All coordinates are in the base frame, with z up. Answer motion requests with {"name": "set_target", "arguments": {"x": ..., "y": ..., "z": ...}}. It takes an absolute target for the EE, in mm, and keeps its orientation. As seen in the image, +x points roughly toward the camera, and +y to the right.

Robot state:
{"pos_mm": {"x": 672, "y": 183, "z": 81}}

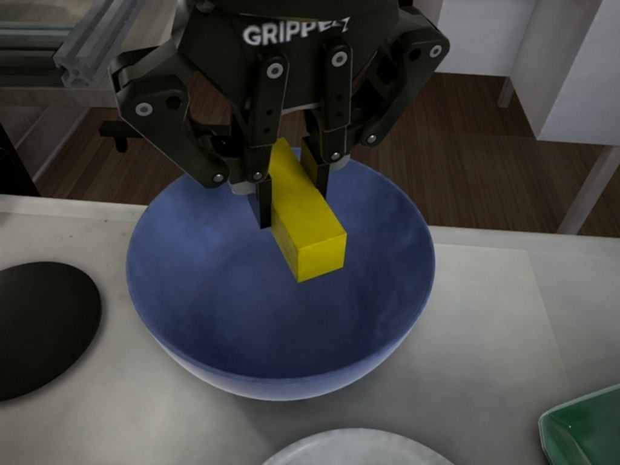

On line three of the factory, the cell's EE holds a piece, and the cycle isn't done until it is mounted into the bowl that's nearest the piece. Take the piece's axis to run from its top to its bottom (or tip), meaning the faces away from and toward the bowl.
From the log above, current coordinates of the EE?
{"x": 672, "y": 183, "z": 81}
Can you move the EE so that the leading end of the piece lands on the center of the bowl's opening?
{"name": "set_target", "arguments": {"x": 680, "y": 179, "z": 75}}
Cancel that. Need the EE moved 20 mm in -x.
{"name": "set_target", "arguments": {"x": 652, "y": 183, "z": 81}}
